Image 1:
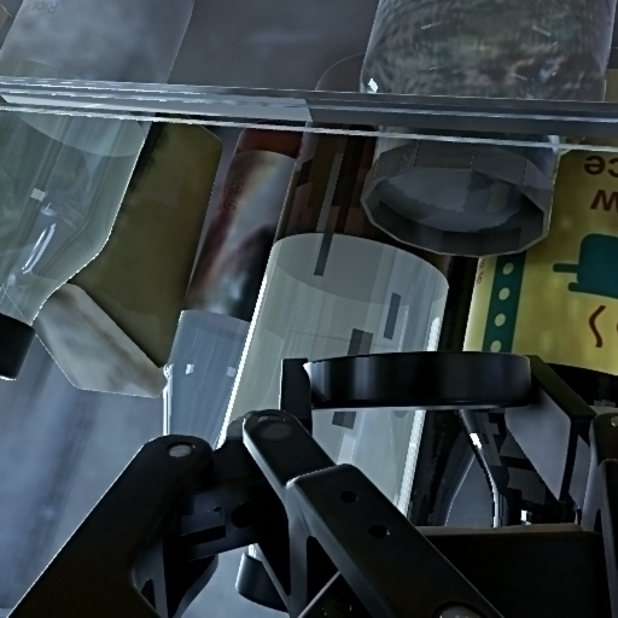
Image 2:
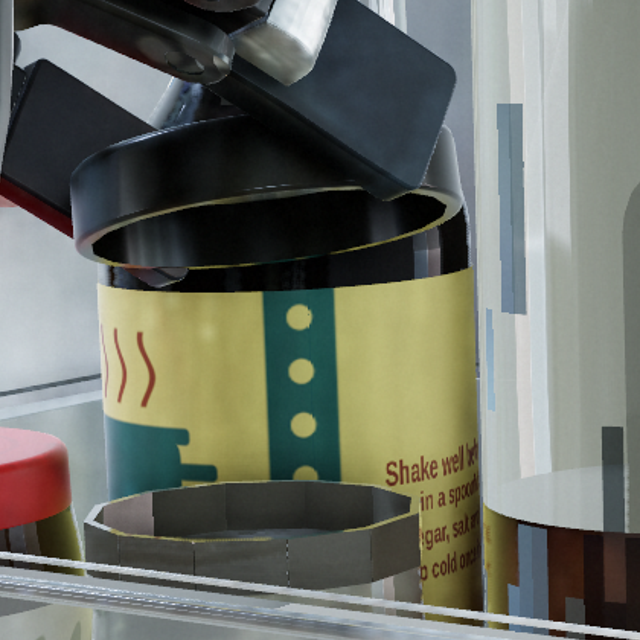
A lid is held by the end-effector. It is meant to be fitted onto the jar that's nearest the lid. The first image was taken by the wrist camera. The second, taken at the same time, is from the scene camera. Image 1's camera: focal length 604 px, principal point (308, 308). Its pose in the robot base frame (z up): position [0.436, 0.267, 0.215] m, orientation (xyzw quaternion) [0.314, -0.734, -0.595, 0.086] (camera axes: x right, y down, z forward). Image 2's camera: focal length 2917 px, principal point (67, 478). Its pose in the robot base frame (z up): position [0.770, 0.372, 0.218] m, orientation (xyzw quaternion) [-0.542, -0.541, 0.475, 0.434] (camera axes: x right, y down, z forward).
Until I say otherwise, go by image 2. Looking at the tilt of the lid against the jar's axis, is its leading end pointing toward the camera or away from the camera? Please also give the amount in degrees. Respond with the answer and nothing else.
15.9° toward
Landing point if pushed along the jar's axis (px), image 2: (277, 506)
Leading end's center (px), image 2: (268, 230)
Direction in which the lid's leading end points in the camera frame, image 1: [-0.02, -0.98, 0.18]
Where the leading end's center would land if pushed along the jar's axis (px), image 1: (442, 221)
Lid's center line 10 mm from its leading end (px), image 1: (414, 401)
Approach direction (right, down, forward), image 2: [0.05, 0.98, 0.17]
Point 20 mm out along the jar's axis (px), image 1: (438, 283)
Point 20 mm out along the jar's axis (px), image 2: (249, 378)
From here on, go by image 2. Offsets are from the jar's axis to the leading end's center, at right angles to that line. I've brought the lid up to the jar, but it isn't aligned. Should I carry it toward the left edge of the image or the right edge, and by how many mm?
The left edge, 3.7 mm
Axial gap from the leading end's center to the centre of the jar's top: 42.5 mm
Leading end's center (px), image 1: (412, 363)
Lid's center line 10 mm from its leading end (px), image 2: (261, 165)
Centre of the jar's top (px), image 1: (451, 218)
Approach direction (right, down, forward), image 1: [0.25, -0.93, 0.28]
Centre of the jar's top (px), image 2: (253, 507)
